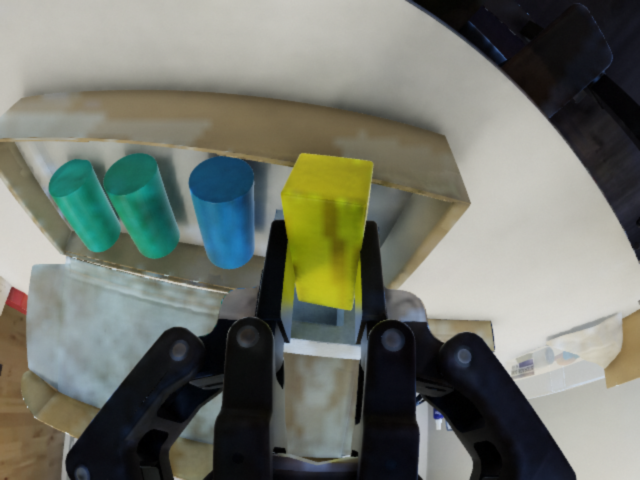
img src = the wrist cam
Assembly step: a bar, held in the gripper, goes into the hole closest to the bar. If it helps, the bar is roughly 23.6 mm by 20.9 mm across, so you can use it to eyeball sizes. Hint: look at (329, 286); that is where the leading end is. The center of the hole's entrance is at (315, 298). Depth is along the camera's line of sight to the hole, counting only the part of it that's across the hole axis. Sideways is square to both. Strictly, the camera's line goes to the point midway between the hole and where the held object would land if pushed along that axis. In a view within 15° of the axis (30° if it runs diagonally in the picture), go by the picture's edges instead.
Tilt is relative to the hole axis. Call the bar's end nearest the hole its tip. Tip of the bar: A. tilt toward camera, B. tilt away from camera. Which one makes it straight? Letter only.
B

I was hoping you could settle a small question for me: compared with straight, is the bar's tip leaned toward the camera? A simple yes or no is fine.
Yes

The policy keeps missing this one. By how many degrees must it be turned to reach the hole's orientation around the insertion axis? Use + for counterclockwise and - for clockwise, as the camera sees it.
9°

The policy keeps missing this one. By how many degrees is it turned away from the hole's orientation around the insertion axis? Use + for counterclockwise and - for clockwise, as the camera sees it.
-9°

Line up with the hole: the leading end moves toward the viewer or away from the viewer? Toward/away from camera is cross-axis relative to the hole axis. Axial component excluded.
Toward

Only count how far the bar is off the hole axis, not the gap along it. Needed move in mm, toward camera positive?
1.8 mm

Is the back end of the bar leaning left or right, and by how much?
Left, 13°

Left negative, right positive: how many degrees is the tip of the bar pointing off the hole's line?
13°

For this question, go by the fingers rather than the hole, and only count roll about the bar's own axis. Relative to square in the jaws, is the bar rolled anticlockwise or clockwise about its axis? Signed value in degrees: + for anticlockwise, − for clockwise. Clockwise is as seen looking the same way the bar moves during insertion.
-11

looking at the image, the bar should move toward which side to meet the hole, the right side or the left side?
the left side

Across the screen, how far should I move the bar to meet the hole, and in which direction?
3.2 mm to the left
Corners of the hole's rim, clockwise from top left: (289, 270), (345, 278), (343, 326), (283, 319)
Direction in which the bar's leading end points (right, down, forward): [0.02, 0.64, 0.76]
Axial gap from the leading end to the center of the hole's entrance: 13.9 mm
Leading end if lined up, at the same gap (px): (321, 286)
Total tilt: 13°
